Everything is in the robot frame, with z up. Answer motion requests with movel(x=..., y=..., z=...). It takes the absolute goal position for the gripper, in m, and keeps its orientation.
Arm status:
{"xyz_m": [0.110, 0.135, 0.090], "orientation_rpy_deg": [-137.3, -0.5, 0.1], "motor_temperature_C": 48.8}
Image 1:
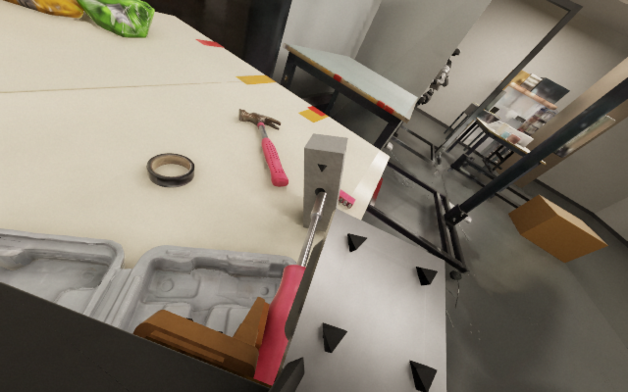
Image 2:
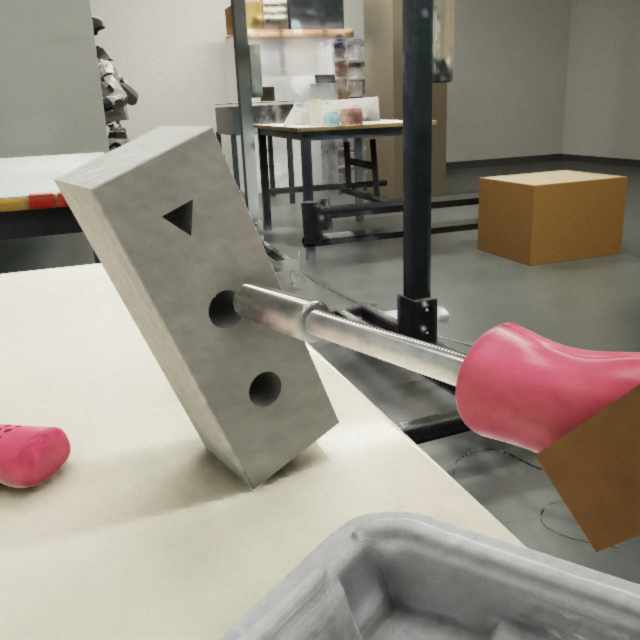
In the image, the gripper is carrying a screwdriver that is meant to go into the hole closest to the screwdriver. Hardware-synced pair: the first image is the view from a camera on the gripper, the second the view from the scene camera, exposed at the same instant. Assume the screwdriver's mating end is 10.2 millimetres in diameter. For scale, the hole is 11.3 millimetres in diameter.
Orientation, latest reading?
[-137.3, -0.5, 0.1]
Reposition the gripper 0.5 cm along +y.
movel(x=0.110, y=0.140, z=0.090)
